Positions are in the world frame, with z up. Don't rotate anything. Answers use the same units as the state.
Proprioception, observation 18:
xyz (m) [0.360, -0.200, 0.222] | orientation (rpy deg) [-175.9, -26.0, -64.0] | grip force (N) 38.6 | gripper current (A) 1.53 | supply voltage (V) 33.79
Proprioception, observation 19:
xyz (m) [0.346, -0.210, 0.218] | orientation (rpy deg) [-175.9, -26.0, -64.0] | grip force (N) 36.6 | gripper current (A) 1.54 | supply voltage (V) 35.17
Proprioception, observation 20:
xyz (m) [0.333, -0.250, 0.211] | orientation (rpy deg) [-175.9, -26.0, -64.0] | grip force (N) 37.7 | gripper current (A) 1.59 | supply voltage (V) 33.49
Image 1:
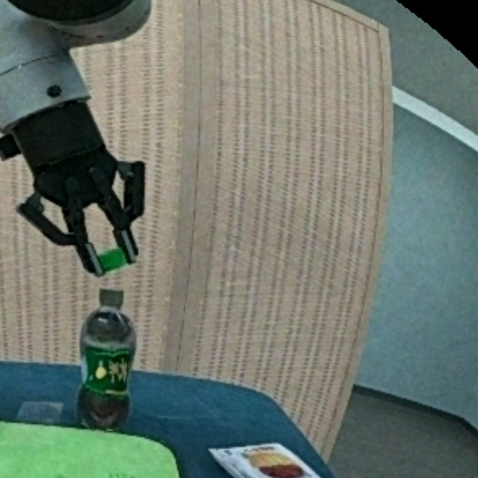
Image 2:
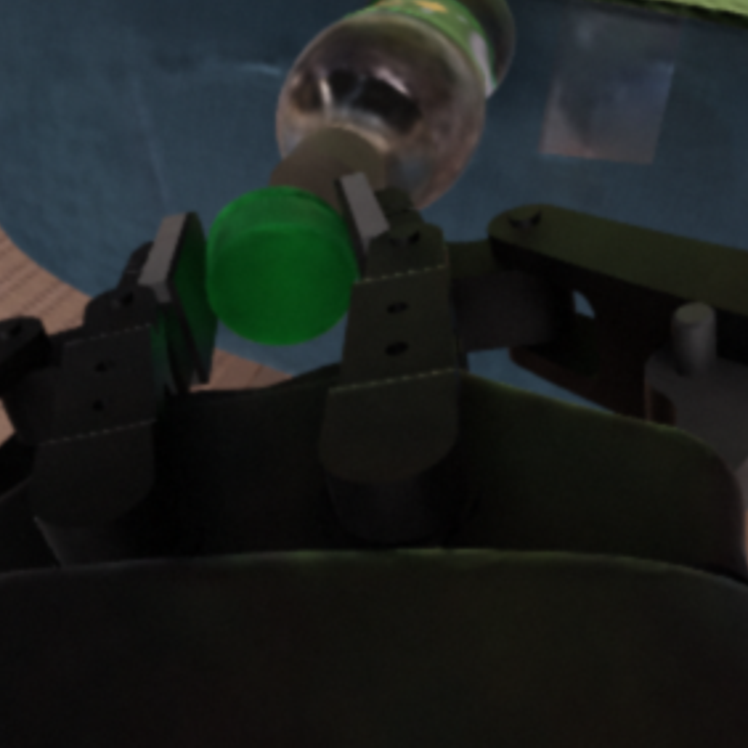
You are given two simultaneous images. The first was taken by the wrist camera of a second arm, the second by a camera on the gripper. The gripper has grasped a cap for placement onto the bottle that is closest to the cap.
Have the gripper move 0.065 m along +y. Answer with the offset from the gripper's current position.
[0.000, 0.065, 0.000]
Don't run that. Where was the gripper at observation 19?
[0.346, -0.210, 0.218]
